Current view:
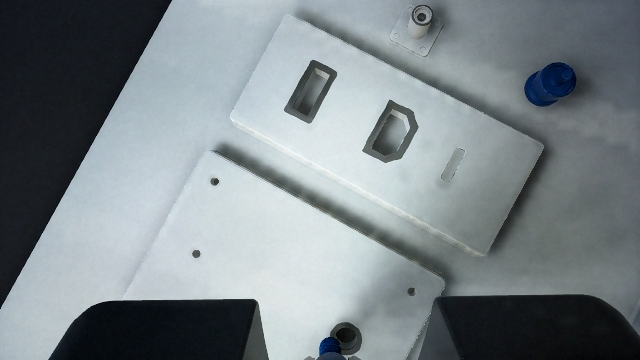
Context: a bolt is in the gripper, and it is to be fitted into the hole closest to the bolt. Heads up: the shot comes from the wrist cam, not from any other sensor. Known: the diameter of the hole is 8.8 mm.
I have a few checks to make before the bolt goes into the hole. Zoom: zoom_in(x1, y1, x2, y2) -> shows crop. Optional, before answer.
zoom_in(290, 260, 390, 360)
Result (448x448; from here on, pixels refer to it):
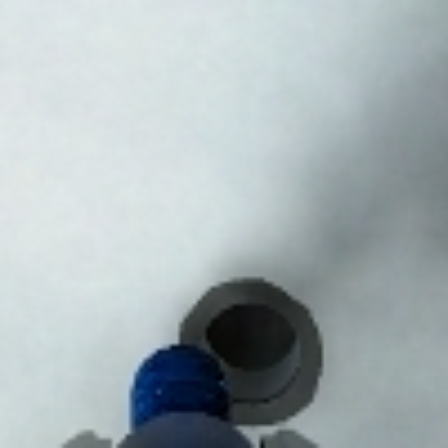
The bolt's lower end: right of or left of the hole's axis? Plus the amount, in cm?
left, 0.57 cm
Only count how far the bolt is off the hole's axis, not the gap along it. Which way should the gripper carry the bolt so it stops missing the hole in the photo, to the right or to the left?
It should carry it to the right.
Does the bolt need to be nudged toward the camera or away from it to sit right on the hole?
Toward it
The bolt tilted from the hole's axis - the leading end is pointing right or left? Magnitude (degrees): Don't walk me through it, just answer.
left, 4°
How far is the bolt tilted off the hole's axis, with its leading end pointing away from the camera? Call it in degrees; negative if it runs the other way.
-4
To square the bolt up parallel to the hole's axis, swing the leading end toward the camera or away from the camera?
away
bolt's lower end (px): [180, 389]
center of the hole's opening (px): [250, 353]
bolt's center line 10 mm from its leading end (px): [182, 438]
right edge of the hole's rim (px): [300, 359]
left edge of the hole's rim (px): [199, 348]
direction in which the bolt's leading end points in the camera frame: [0.00, -0.03, 1.00]
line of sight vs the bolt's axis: 22°
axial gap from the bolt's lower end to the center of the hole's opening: 0.42 cm
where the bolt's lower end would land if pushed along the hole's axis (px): [182, 374]
